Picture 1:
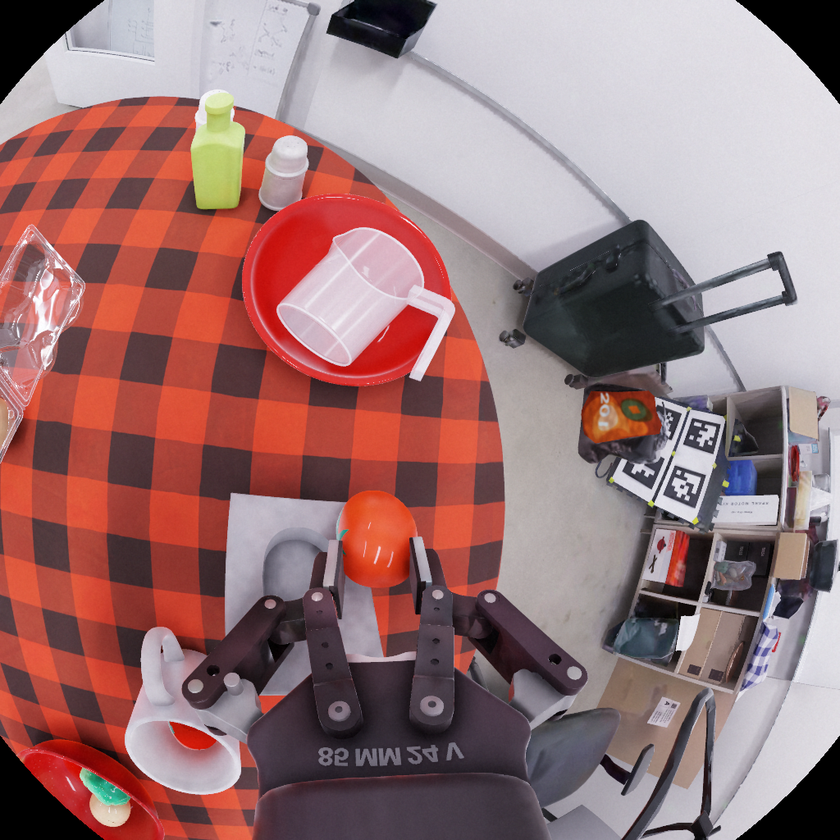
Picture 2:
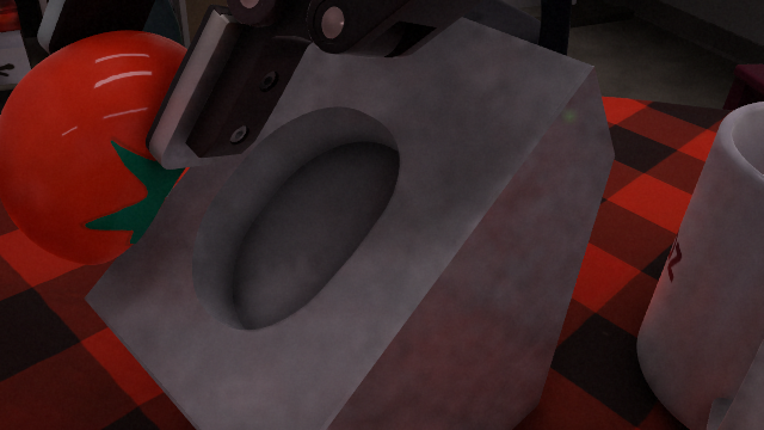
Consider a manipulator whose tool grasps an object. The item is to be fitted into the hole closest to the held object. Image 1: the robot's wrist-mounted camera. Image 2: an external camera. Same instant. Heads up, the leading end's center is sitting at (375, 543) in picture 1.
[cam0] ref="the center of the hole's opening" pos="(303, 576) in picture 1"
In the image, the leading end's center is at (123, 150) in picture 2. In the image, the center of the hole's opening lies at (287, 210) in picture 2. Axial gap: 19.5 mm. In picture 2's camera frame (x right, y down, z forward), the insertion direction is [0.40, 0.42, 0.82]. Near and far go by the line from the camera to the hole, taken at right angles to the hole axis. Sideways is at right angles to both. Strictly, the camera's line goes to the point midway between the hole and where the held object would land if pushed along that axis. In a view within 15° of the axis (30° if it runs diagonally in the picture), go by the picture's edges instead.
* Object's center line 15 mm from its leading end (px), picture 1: (379, 525)
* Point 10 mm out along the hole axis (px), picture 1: (306, 570)
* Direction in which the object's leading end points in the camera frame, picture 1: [-0.24, 0.84, 0.49]
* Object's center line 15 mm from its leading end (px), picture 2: (71, 133)
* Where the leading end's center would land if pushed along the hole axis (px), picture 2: (173, 185)
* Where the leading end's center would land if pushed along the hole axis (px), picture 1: (365, 556)
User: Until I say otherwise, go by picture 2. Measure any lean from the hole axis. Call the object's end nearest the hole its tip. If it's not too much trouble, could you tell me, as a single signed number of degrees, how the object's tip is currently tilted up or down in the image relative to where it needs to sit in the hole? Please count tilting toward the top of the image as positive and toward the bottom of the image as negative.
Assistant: +14°
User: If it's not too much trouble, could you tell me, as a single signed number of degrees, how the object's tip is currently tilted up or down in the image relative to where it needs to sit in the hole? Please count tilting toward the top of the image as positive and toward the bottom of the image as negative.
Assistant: +14°
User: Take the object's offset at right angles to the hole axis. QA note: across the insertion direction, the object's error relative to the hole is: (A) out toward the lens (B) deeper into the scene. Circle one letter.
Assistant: B
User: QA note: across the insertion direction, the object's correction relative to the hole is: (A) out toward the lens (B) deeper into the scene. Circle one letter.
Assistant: A
